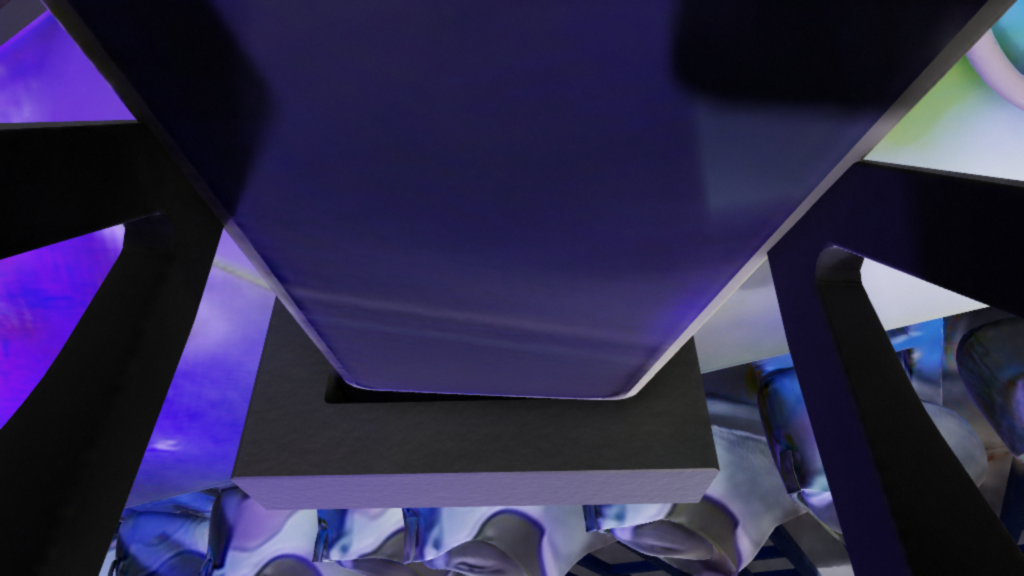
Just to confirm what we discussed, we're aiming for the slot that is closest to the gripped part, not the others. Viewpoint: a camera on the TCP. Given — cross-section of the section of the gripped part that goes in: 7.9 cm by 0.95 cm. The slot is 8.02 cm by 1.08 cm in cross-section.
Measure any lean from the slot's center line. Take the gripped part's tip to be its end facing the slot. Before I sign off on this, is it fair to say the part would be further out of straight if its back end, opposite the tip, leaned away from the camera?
No
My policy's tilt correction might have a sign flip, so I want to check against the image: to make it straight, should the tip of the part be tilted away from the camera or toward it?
The tip should be tilted toward the camera.
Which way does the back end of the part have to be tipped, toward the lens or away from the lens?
Away from the lens
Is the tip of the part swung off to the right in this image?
No.
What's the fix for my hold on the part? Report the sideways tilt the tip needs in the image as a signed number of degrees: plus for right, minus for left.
2°
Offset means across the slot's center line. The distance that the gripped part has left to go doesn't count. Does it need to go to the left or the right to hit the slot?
left
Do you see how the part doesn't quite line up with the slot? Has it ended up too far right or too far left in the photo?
It's ended up too far right.
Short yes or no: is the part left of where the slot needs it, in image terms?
No
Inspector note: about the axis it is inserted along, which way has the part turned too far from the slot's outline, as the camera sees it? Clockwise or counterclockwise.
clockwise
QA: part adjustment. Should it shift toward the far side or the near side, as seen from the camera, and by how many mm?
Far side, 2 mm
